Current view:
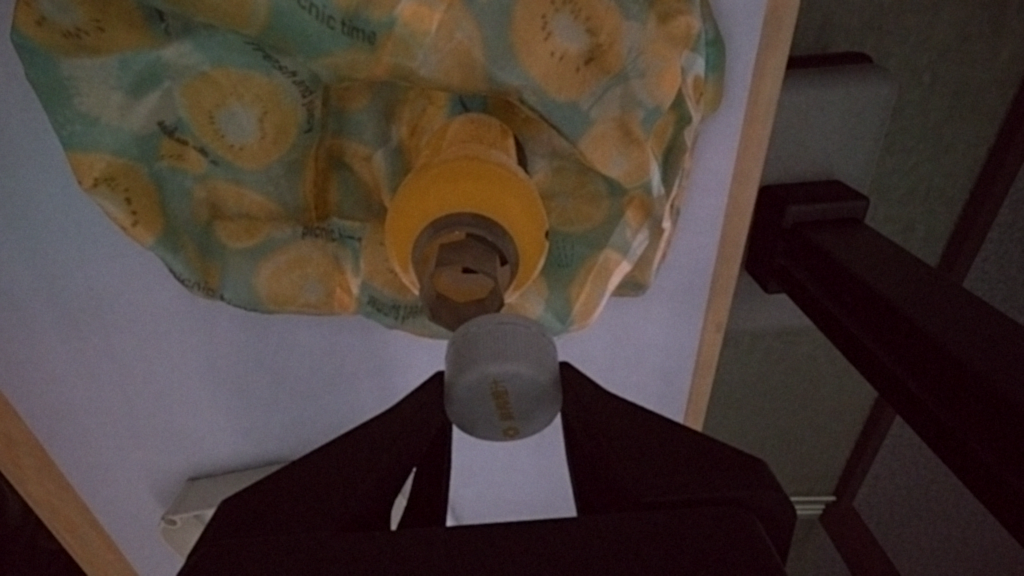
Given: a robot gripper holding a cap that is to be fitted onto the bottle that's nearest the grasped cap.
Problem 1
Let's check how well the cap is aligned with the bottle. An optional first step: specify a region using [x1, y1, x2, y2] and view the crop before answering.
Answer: [340, 240, 580, 480]
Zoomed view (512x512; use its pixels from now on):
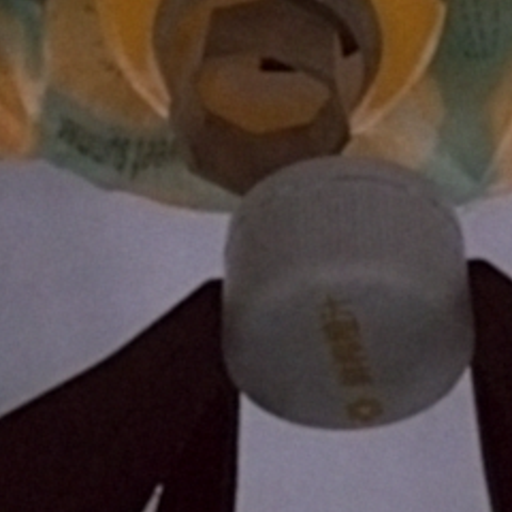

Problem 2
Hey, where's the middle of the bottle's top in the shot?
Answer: (260, 127)

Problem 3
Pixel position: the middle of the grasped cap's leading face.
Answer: (343, 242)

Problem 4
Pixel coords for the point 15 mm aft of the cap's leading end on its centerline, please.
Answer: (348, 332)

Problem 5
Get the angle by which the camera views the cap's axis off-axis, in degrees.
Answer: 46°

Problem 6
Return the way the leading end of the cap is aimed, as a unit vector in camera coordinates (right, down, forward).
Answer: [-0.06, -0.62, 0.78]

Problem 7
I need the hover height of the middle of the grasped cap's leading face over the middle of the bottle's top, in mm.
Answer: 16 mm

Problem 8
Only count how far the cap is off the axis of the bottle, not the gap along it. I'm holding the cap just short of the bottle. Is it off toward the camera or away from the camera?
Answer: It's off away from the camera.

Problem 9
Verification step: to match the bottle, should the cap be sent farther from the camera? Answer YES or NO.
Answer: NO

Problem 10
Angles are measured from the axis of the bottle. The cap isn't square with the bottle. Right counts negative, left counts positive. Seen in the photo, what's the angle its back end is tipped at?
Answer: -2°

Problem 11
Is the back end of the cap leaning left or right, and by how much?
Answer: Right, 2°

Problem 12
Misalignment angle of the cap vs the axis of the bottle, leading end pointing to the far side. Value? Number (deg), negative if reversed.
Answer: -7

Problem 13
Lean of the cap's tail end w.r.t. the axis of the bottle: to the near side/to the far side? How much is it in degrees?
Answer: far side, 7°

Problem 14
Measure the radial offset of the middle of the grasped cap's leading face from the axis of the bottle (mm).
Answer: 14 mm
